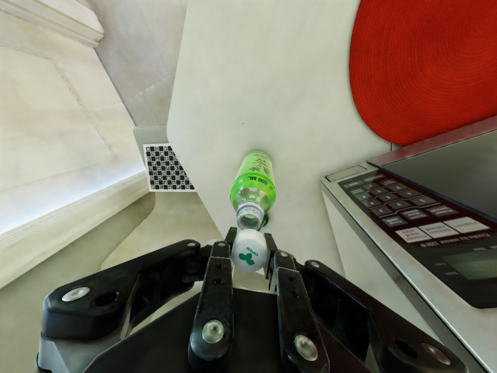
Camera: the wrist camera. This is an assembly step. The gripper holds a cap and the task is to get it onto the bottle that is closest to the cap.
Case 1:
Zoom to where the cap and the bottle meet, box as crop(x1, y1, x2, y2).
crop(220, 180, 320, 280)
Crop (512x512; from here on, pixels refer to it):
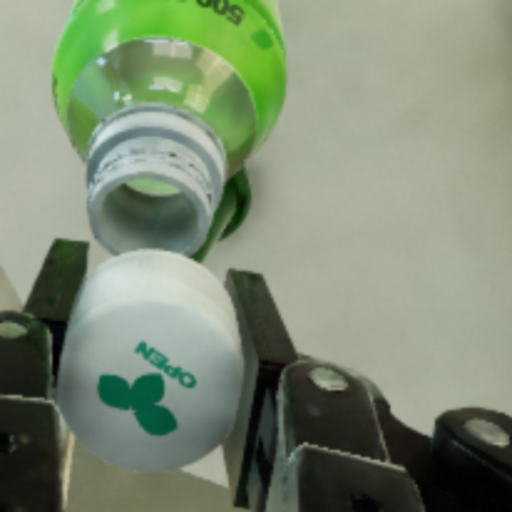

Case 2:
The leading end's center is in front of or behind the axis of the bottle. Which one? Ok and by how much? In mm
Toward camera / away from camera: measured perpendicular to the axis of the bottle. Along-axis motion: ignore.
behind, 0.5 mm

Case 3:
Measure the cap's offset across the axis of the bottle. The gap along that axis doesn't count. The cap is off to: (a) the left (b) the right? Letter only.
b

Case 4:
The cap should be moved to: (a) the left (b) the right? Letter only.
a

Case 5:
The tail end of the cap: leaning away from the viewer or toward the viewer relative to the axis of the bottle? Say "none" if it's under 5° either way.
toward

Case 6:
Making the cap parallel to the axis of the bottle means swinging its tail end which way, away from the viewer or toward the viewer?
away

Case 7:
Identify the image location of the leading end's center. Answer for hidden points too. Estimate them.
(151, 328)

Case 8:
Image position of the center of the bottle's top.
(148, 221)

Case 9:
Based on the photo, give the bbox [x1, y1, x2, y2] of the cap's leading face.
[66, 246, 237, 408]

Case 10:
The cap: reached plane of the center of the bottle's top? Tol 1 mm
no

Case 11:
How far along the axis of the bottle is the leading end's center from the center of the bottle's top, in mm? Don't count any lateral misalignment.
26.7 mm

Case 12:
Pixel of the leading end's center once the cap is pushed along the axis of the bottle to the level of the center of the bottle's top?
(163, 225)

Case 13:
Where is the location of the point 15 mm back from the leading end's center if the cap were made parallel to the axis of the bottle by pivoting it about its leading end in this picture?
(142, 405)
